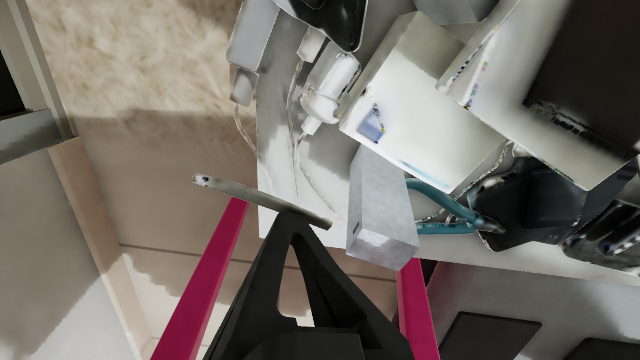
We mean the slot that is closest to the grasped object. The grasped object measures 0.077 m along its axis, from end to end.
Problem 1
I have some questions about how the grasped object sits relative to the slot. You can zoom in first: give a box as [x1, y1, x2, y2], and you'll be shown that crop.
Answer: [250, 180, 360, 290]
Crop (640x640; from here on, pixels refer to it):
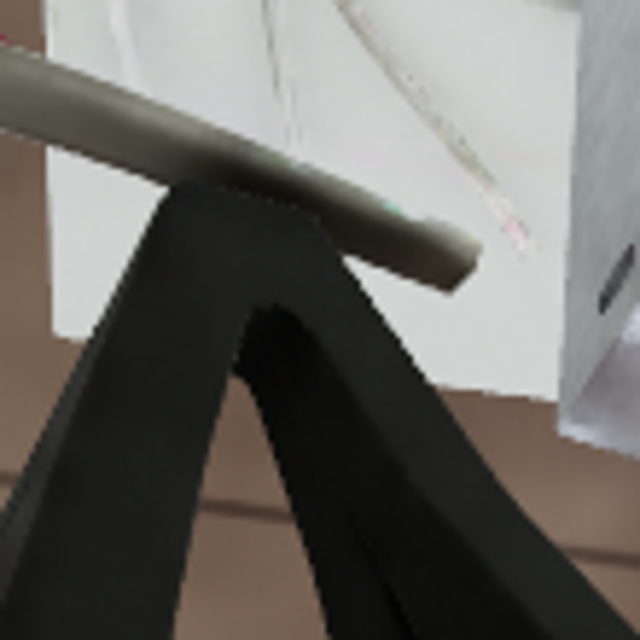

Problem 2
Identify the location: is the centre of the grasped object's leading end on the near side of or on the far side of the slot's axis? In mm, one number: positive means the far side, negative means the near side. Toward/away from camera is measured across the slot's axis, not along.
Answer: -6

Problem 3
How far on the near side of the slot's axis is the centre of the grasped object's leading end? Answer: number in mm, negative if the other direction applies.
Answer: 6

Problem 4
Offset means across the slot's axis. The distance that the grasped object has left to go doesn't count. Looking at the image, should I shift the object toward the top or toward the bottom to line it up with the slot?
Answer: Shift it toward the top of the image.

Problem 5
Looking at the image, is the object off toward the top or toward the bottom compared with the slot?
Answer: It's off toward the bottom of the image.

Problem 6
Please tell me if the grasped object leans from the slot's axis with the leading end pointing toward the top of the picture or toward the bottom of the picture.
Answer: down

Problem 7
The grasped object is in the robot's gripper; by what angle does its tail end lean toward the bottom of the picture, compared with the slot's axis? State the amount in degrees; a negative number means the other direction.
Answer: -2

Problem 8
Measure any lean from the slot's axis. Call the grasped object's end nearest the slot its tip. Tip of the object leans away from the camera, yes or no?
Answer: Yes

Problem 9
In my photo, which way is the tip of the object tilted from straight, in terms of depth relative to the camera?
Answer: Away from the camera

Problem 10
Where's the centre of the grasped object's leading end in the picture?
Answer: [475, 270]

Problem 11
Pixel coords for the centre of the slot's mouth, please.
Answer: [616, 279]

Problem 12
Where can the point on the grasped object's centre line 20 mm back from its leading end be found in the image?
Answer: [279, 198]

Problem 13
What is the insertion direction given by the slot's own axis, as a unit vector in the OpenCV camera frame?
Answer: [0.94, 0.33, 0.09]

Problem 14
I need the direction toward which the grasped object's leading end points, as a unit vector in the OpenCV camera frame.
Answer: [0.92, 0.36, 0.17]

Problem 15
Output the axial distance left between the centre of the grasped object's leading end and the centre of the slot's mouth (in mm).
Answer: 15

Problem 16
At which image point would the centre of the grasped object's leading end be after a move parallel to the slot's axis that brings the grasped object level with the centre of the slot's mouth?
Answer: [622, 318]
